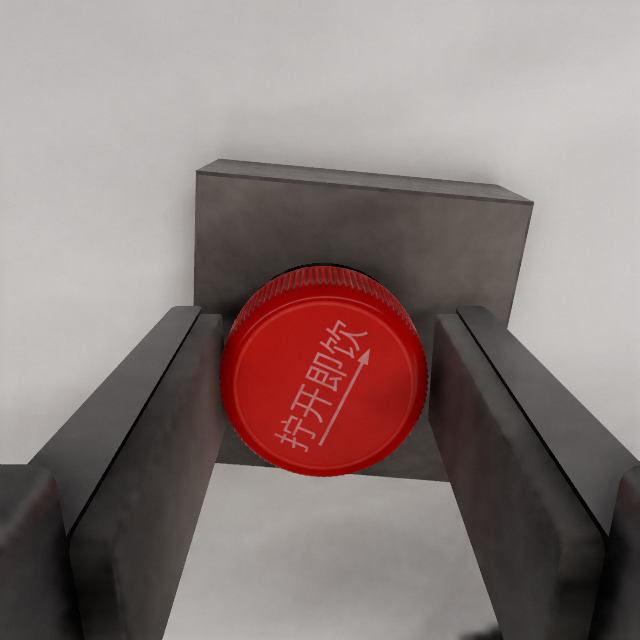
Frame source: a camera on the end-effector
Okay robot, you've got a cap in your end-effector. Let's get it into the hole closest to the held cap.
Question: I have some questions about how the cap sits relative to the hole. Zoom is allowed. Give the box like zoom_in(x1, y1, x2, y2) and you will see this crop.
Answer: zoom_in(160, 150, 530, 520)
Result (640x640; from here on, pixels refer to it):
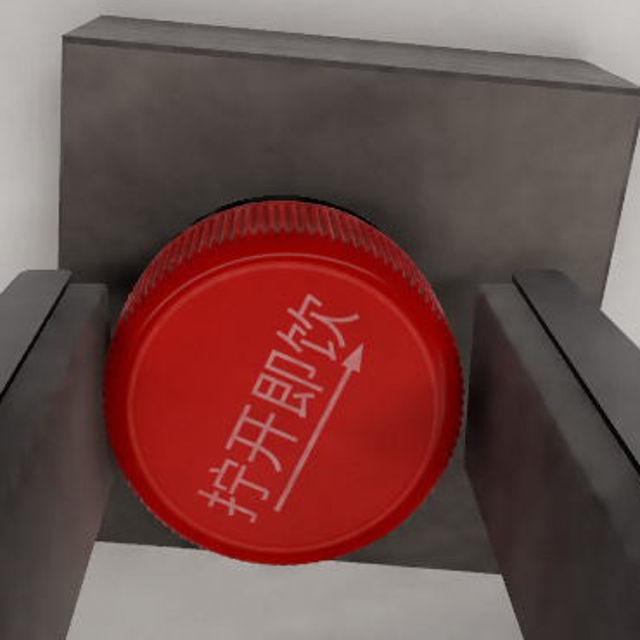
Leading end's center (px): (281, 359)
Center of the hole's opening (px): (281, 340)
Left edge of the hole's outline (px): (132, 338)
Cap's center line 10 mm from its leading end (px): (283, 401)
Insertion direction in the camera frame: [0.01, -0.34, 0.94]
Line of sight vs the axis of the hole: 23°
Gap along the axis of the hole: 14.6 mm
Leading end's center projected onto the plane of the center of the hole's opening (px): (282, 303)

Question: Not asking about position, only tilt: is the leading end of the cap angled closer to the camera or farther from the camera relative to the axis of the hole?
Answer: Farther

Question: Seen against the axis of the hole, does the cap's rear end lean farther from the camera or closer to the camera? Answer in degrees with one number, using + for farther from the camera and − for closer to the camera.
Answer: -4

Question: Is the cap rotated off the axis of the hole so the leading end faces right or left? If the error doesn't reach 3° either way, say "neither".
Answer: neither

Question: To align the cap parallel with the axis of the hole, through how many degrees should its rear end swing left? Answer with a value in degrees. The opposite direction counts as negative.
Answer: +1

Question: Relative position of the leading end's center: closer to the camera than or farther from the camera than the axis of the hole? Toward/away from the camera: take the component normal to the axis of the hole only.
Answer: Closer
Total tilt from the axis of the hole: 4°
